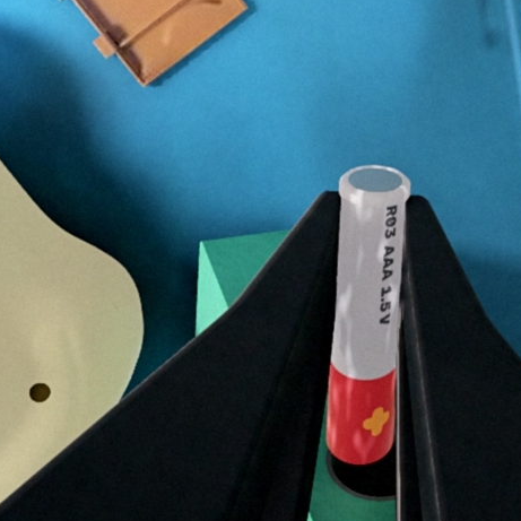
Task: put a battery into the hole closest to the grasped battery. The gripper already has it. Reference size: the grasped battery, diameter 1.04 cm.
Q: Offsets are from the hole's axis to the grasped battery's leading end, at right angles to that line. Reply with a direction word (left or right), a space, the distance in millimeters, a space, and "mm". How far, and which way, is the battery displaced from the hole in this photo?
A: left 3.1 mm
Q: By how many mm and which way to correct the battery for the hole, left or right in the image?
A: 3.1 mm right
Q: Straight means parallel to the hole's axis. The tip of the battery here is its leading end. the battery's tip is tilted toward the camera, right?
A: no
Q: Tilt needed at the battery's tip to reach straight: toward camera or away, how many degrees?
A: Toward, 4.8°
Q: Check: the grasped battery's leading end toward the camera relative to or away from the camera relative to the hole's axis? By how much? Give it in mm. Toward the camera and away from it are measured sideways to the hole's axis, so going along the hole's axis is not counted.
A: 0.1 mm toward
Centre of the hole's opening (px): [378, 458]
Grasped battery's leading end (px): [359, 445]
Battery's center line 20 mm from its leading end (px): [366, 328]
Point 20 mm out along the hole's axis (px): [386, 335]
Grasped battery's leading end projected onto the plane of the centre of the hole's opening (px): [358, 457]
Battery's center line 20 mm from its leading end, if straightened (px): [367, 321]
